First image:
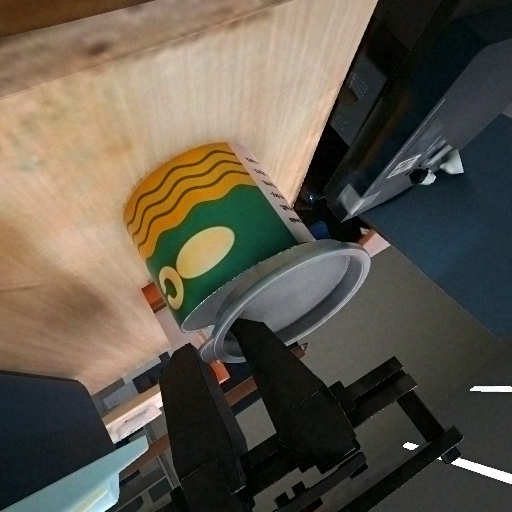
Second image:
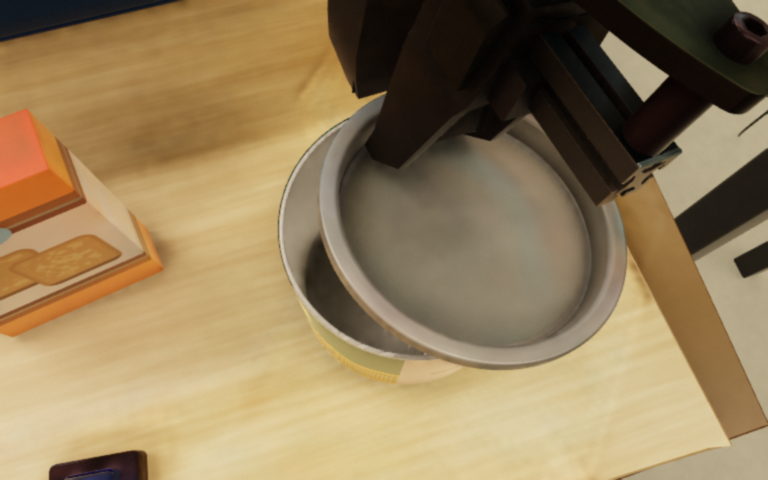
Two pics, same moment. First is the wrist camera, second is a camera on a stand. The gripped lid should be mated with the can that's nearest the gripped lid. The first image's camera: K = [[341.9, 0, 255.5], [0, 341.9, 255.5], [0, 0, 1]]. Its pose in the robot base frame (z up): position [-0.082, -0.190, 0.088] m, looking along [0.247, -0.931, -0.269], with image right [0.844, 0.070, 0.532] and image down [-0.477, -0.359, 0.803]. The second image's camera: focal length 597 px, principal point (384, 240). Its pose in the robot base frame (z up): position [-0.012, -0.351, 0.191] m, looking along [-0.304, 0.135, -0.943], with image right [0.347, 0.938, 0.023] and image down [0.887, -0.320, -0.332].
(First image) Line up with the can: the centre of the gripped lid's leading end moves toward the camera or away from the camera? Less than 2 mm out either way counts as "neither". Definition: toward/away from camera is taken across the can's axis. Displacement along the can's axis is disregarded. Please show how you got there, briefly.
The first image: leading end at (283, 293), can at (252, 289)
The second image: leading end at (465, 227), can at (415, 222)
Let g be the gap along the axis, d the offset away from the first image's camera, and s the offset to the right in the first image
s ≈ 9.6 mm
In the first image it looks 7.9 mm out along the axis: 0.98 g + 0.2 d - 0.01 s = 7.9
In the second image it looks 0.9 mm out along the axis: 0.37 g - 0.66 d - 0.66 s = 0.9
Solving: g = 9.3 mm, d = -5.7 mm
Answer: away

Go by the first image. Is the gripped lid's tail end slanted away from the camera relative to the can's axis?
no

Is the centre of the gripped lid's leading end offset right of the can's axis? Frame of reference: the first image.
yes
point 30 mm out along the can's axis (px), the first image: (293, 354)
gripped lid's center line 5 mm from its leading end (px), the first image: (290, 303)
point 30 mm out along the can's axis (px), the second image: (427, 164)
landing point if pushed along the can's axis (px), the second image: (459, 241)
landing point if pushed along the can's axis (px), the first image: (270, 273)

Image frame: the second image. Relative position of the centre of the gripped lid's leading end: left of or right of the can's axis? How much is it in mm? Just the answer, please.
right, 11.1 mm

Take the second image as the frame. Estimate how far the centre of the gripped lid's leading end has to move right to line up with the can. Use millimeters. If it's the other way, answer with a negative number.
-11.1
